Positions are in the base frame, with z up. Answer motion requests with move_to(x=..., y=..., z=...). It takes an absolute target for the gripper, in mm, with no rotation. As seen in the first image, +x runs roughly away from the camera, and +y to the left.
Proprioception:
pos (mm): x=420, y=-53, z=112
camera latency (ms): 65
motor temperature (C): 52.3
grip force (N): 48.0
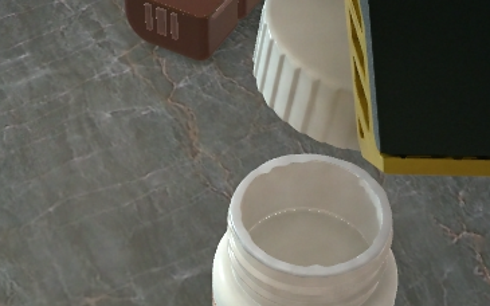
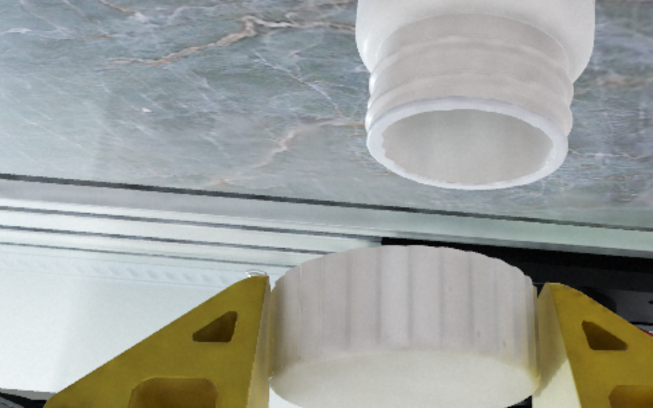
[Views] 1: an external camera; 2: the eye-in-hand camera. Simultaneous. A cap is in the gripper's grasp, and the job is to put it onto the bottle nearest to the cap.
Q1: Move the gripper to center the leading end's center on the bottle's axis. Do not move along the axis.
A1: move_to(x=409, y=-46, z=112)
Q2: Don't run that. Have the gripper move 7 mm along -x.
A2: move_to(x=413, y=-53, z=112)
